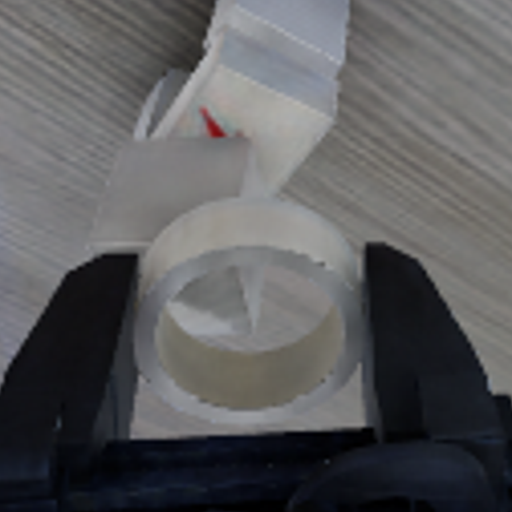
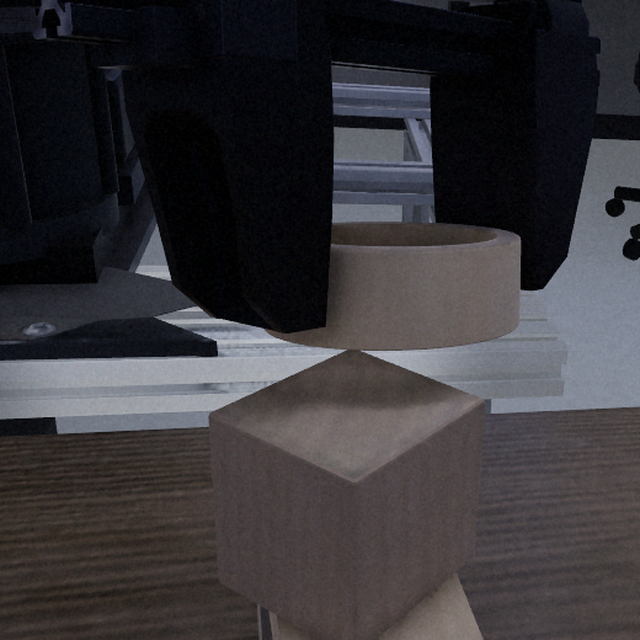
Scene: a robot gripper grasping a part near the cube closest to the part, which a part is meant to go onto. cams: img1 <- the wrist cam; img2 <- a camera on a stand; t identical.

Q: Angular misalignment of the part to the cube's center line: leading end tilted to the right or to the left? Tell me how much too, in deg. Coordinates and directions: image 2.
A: right, 1 deg

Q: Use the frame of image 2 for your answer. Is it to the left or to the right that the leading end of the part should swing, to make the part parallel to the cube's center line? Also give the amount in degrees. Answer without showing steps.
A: left, 1 deg

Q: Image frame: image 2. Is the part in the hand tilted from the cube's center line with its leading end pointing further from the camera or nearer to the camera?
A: nearer

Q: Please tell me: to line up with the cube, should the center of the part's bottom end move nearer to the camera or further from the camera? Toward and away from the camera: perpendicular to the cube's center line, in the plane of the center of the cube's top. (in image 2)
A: nearer

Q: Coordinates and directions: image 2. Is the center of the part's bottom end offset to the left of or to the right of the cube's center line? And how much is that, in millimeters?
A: right, 6 mm

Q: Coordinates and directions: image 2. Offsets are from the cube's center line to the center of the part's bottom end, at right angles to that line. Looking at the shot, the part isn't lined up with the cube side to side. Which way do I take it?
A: Left

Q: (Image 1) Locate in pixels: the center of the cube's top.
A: x=173, y=293

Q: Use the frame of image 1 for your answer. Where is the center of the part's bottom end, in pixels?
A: x=250, y=285

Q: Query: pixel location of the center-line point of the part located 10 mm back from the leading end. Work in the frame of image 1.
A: x=250, y=320

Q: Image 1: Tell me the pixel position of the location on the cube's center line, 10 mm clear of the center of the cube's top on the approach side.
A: x=162, y=333

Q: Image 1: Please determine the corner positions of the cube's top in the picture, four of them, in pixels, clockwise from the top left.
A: x=84, y=246, x=234, y=241, x=256, y=337, x=117, y=340

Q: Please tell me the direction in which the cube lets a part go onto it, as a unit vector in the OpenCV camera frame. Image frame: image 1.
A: [0.04, -0.56, 0.83]

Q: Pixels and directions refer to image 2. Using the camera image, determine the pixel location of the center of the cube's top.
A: x=353, y=404

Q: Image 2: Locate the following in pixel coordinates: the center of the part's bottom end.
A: x=395, y=322

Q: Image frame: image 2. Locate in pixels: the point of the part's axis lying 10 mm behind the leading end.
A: x=394, y=264

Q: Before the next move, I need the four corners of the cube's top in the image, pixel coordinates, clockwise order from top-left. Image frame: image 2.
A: x=205, y=410, x=353, y=343, x=488, y=399, x=353, y=483

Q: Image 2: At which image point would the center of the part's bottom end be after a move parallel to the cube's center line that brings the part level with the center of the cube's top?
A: x=394, y=350

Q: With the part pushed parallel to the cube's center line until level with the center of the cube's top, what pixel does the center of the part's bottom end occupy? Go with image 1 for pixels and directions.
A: x=254, y=265

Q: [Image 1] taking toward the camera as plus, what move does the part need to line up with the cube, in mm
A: -13 mm
